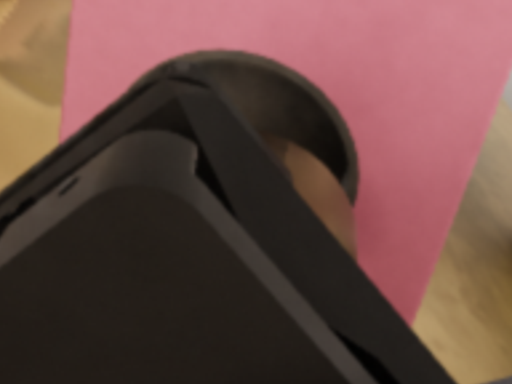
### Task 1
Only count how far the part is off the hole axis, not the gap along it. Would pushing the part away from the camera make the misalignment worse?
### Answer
Yes
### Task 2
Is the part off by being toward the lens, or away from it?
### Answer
Away from the lens, 8.8 mm.
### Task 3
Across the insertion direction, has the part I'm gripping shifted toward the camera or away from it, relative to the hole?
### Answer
It has shifted away from the camera.
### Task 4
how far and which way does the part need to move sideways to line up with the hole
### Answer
6.6 mm left
